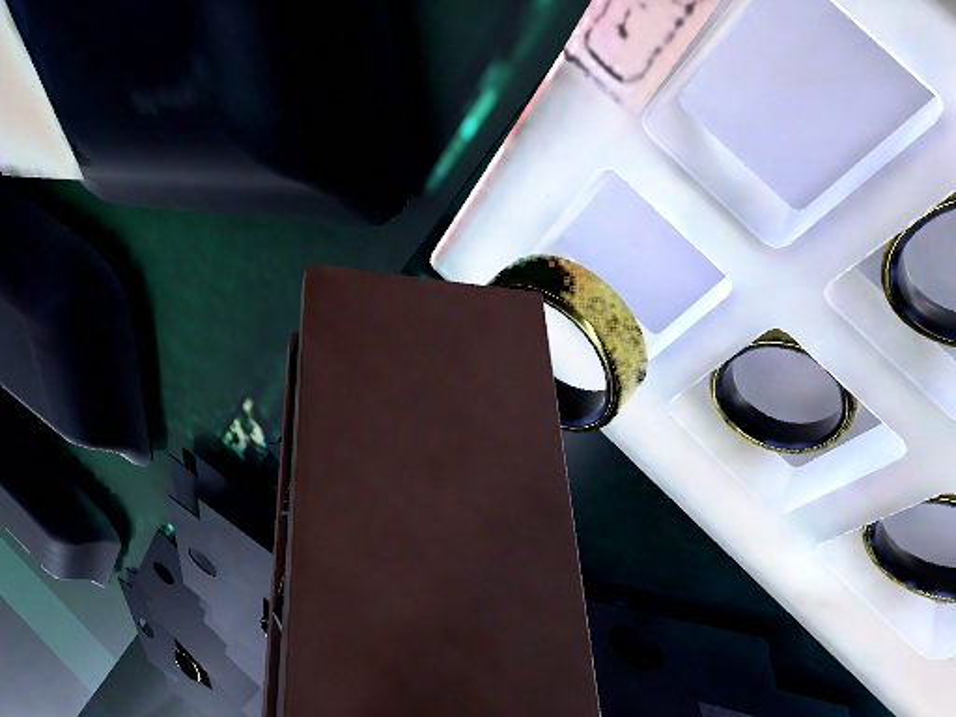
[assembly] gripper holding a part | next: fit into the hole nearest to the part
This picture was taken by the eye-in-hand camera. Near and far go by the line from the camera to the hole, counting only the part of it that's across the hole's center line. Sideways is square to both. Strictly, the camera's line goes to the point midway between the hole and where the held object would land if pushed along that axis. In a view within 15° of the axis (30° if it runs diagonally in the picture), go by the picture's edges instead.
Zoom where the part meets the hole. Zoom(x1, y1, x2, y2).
zoom(370, 0, 930, 560)
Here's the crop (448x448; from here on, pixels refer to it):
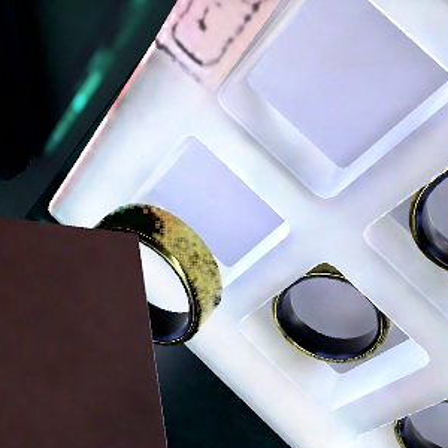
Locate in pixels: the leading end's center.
(159, 264)
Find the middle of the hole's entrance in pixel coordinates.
(199, 221)
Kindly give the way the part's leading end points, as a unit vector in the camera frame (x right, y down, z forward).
[0.61, -0.57, 0.55]
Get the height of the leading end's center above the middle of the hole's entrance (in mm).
28.6 mm
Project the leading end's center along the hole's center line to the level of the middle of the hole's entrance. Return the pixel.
(226, 194)
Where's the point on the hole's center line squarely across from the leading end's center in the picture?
(131, 291)
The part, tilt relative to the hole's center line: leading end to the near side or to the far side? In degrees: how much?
near side, 8.9°
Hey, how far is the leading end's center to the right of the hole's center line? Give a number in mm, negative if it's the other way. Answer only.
0.3
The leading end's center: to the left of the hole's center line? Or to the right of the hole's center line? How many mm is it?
right, 0.3 mm
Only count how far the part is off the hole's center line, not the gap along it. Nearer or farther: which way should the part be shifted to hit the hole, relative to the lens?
Farther
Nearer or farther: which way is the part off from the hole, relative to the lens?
Nearer
